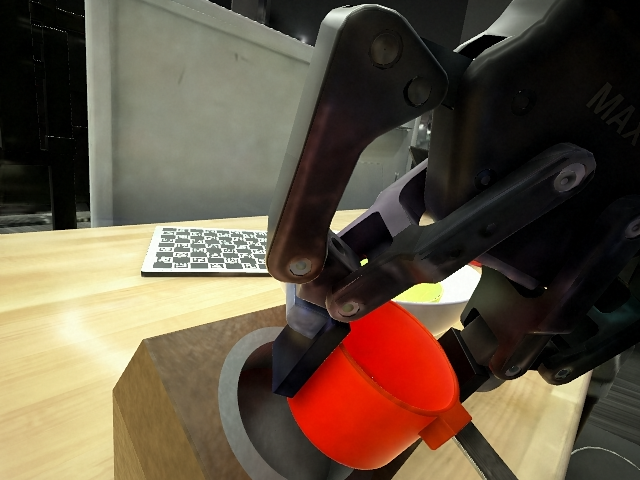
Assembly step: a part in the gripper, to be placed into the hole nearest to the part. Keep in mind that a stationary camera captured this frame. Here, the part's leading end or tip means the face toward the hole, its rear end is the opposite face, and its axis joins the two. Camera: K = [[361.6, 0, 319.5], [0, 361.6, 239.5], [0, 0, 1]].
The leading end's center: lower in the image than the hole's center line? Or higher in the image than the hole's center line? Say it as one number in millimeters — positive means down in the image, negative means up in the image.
8.0

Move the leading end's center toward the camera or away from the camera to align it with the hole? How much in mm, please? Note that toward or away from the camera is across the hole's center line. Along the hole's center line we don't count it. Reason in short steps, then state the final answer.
Leading end at x=341, y=402, hole at x=304, y=403
Gap along the axis ≈ 3.6 mm
Pushed straight in, it lands at x=335, y=406
Its miss has a component of 23.1 px away from the camera
Scale that way ≈ 1.92 px/mm
Offset = 23.1 / 1.92 = 12.0 mm
=> Toward, 12.0 mm

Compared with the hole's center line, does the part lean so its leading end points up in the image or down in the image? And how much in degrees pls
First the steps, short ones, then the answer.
Leading end at x=341, y=402
30 mm back along its center line: x=386, y=352
If it were straight, that would be at x=392, y=359
The difference has a component of 8.8 px up in the image
At about 3.07 px/mm, that's 8.8 / 3.07 = 2.9 mm
Its rear end leans asin(2.9 / 30) = 6° that way, so its leading end points down in the image
=> Down, 6°

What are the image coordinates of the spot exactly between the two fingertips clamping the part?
x=345, y=394

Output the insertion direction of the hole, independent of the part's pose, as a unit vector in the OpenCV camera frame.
[-0.56, 0.70, 0.45]

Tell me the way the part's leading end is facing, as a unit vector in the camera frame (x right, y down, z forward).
[-0.50, 0.76, 0.41]

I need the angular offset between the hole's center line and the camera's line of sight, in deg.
44°

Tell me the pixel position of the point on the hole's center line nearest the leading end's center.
x=310, y=398
